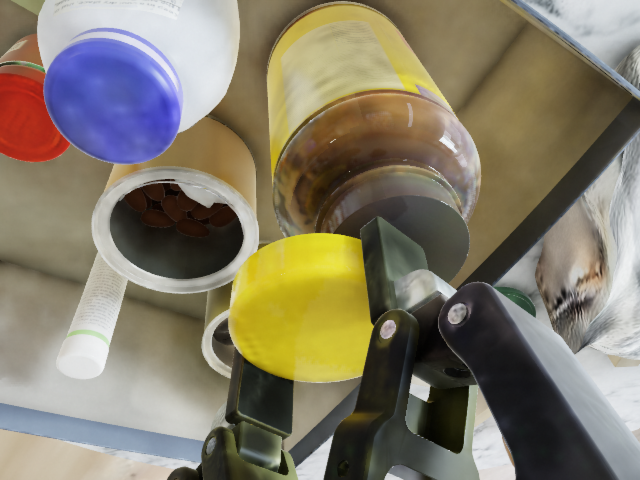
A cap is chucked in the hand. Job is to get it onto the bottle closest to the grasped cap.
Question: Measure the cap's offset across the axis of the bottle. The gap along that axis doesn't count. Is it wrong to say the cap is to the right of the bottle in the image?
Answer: Yes
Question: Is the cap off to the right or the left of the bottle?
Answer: It's off to the left.
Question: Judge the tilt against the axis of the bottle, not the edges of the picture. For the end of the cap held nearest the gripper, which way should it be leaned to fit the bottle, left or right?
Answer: right
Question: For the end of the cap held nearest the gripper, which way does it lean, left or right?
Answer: left
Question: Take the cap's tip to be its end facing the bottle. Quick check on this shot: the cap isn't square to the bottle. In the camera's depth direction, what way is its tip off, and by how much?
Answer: Toward the camera, 2.9°
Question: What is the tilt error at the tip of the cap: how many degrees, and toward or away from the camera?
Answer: 2.9° toward the camera
